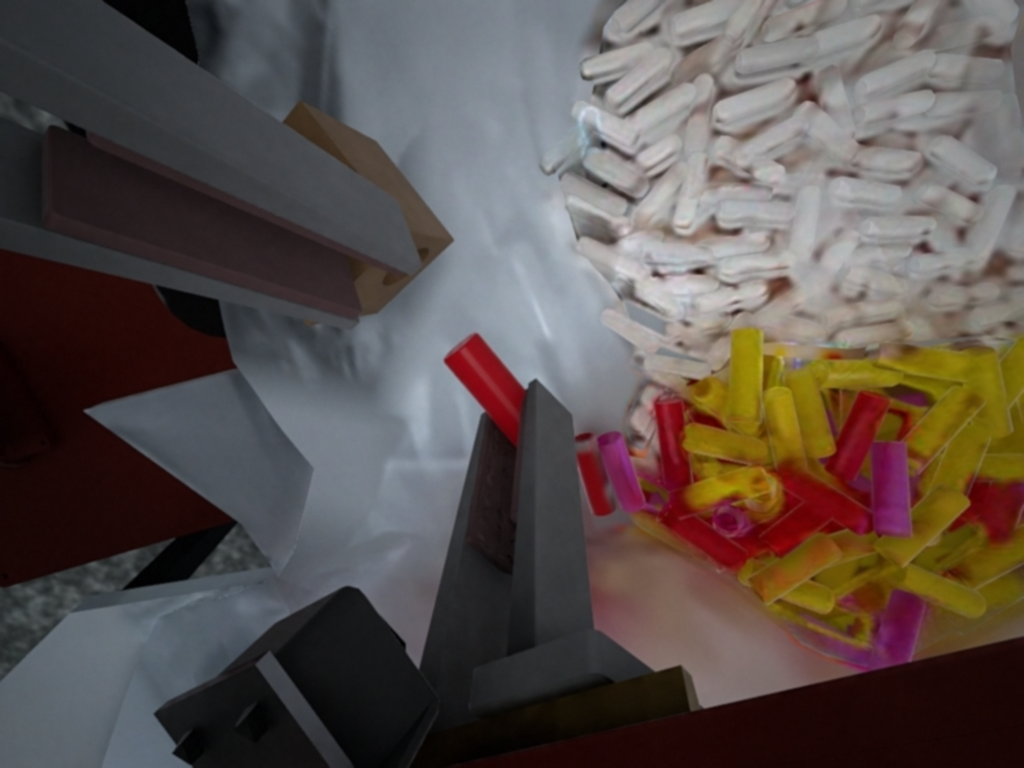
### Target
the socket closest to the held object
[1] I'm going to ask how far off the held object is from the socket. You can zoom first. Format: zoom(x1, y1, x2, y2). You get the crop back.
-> zoom(270, 180, 590, 500)
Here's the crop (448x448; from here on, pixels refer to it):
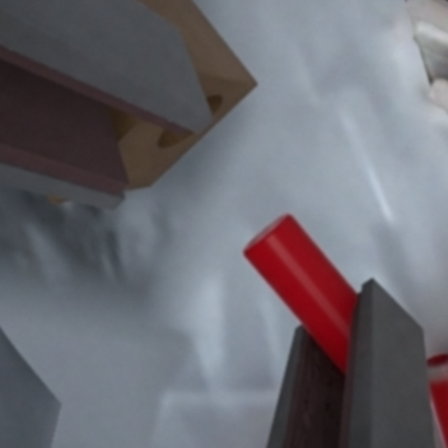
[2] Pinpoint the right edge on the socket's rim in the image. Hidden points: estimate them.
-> [222, 96]
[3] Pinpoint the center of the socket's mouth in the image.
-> [190, 121]
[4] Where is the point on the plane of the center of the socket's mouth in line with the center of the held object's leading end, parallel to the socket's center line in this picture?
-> [175, 119]
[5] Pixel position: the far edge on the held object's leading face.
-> [263, 229]
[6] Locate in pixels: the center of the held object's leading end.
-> [265, 231]
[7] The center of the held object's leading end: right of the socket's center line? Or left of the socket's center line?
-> left
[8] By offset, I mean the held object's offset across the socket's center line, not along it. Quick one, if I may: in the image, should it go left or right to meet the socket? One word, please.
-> right
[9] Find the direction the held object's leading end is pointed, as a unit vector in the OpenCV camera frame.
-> [-0.62, -0.75, -0.24]
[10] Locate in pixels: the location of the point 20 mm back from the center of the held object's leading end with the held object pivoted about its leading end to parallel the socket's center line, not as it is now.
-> [318, 298]
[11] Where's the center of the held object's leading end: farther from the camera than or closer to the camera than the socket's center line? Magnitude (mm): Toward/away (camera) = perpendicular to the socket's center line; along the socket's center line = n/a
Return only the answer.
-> 9.4 mm closer
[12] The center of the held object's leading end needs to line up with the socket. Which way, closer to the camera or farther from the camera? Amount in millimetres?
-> 9.4 mm farther
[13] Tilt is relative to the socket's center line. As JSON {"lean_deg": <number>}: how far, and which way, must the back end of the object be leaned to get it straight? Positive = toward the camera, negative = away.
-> {"lean_deg": 11}
